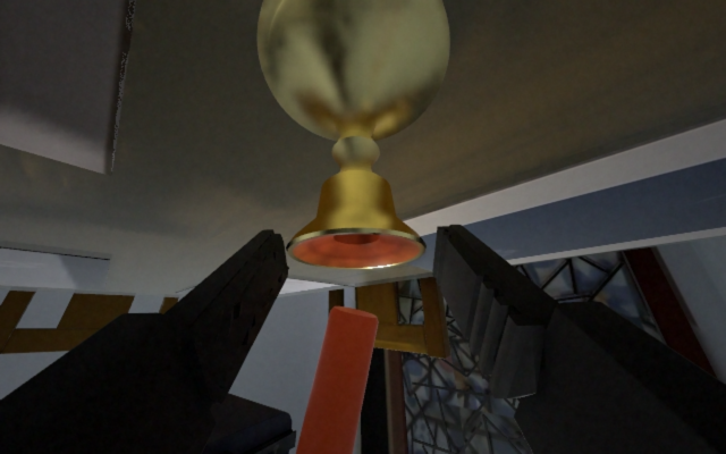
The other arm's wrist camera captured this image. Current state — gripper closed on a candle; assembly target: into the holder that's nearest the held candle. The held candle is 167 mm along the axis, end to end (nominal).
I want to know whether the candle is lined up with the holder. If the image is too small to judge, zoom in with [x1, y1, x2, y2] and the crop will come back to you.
[150, 74, 530, 454]
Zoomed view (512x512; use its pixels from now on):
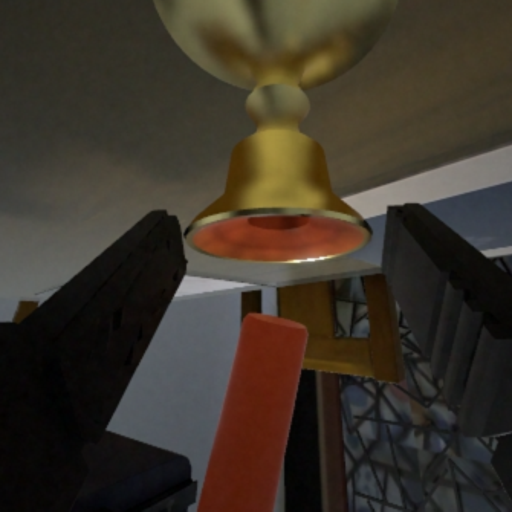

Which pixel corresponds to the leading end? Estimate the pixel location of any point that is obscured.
(276,320)

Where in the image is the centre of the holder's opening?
(279,245)

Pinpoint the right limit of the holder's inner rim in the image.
(358,244)

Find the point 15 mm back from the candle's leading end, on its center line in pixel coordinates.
(256,414)

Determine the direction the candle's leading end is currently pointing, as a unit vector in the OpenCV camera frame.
[0.22, -0.95, 0.24]

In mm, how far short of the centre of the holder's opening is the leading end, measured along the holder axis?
13.5 mm

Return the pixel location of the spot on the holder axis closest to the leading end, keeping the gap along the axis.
(280,320)

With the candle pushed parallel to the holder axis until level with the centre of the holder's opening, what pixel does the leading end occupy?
(276,245)

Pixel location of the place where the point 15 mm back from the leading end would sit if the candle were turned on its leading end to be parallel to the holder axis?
(277,421)

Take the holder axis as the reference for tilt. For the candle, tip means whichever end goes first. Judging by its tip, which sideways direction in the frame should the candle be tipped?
Left

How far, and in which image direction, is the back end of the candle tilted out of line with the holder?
13.6° to the left

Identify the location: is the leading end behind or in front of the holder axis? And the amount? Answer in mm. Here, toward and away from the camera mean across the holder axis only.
0.0 mm

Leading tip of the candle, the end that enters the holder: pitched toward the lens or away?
Toward the lens

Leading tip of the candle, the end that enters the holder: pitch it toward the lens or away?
Away
